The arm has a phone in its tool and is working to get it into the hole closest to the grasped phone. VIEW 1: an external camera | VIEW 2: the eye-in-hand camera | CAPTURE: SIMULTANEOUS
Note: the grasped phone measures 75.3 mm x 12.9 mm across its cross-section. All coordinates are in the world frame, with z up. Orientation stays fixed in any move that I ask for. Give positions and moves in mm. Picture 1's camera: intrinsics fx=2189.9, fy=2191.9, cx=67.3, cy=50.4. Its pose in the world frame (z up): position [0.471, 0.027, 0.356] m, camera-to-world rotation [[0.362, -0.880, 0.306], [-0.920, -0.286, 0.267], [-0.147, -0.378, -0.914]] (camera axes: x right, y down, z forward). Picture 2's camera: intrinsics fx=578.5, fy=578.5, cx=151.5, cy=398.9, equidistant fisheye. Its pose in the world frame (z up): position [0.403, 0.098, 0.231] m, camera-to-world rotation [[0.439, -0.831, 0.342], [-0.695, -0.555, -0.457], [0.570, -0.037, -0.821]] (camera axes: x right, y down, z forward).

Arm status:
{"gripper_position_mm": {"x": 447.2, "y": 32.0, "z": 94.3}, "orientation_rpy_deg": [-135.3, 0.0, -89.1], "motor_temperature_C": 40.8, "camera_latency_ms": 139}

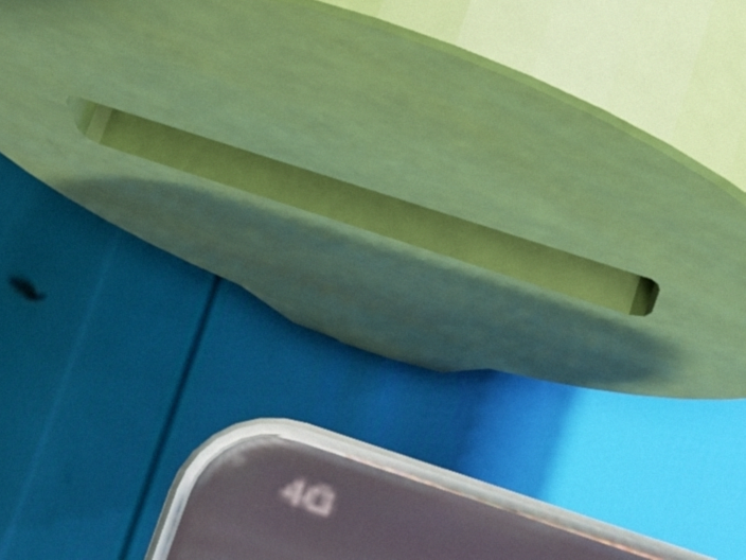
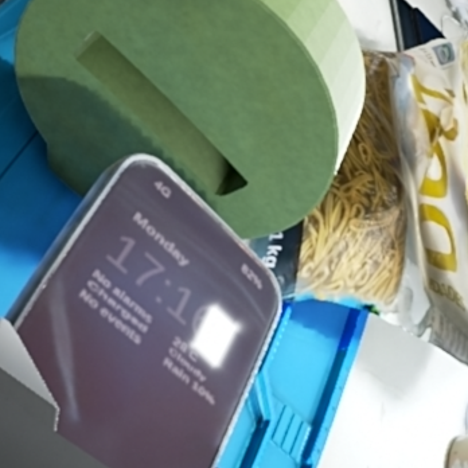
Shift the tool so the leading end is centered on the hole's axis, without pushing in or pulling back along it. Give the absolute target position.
{"x": 447.2, "y": 62.8, "z": 79.7}
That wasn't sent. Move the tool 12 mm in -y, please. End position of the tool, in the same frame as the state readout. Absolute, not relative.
{"x": 447.2, "y": 20.0, "z": 94.3}
